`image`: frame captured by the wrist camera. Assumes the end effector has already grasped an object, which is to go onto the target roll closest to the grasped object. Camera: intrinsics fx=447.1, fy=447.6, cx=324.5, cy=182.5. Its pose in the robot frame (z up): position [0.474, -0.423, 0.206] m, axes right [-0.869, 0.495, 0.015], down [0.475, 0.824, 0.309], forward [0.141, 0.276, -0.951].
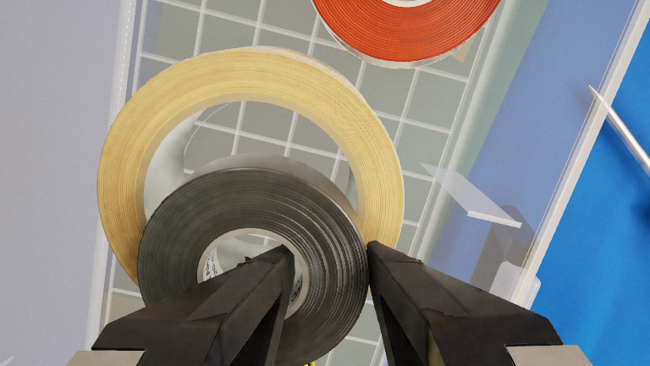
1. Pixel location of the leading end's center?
(260, 253)
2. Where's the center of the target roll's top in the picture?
(252, 208)
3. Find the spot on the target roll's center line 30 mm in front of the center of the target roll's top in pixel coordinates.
(237, 245)
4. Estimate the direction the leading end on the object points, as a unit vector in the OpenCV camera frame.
[0.00, -0.30, 0.95]
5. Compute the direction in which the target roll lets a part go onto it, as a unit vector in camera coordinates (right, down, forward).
[-0.01, -0.31, 0.95]
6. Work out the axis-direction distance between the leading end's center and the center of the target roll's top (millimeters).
2 mm
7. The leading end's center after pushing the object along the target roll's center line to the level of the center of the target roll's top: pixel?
(261, 251)
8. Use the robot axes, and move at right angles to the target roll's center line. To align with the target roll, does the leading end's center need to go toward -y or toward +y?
-y
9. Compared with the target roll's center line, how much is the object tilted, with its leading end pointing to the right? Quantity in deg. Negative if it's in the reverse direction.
+1
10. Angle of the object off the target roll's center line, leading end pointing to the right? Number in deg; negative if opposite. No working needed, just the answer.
+1
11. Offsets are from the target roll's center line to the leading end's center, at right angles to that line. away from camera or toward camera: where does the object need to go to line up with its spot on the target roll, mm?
toward camera, 15 mm
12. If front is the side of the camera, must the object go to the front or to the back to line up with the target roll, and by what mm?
To the front, 15 mm.
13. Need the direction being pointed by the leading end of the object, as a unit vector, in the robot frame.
[-0.01, 0.01, -1.00]
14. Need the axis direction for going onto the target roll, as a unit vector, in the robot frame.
[0.00, 0.00, -1.00]
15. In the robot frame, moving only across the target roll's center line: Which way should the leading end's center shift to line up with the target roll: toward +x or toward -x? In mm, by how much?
-x, 6 mm
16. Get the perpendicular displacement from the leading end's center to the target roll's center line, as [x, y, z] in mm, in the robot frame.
[-6.1, -16.0, 0.0]
